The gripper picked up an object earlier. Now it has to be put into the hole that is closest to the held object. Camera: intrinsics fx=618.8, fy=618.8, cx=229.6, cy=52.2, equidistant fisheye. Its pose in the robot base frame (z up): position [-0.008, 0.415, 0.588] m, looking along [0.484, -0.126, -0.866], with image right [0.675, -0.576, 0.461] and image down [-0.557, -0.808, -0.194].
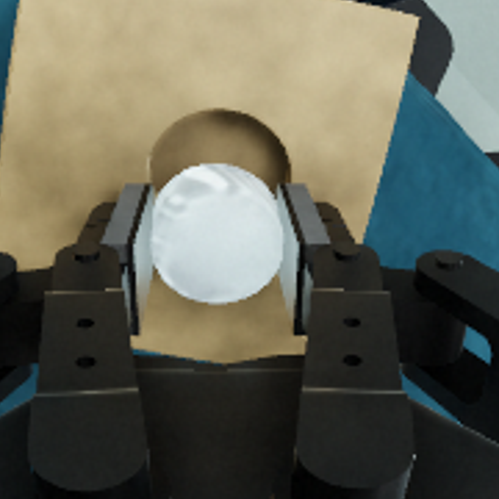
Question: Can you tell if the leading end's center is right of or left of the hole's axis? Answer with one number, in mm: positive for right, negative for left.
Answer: -0.9
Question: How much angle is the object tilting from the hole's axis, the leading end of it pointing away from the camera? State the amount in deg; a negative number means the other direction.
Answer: -0.1
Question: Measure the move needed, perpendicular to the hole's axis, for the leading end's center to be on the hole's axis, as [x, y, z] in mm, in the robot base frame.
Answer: [5.6, 8.0, 3.6]
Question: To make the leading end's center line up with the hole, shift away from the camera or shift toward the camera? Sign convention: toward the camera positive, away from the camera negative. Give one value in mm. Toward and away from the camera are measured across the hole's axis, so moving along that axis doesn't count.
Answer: +10.4
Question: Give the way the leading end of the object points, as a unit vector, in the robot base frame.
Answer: [0.55, 0.00, -0.84]
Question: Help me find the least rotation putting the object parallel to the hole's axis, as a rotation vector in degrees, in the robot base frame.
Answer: [0, 0, 0]
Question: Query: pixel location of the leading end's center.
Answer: [215, 221]
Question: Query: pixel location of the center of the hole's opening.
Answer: [218, 179]
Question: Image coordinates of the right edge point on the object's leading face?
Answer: [279, 220]
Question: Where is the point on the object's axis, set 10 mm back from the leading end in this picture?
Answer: [215, 238]
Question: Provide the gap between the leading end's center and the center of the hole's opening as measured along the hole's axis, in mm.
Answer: 3.2
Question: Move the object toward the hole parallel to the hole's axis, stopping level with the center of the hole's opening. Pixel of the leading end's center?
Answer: [215, 216]
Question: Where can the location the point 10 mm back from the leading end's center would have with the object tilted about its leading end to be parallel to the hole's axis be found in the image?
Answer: [215, 238]
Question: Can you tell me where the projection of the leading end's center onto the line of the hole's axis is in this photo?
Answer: [218, 183]
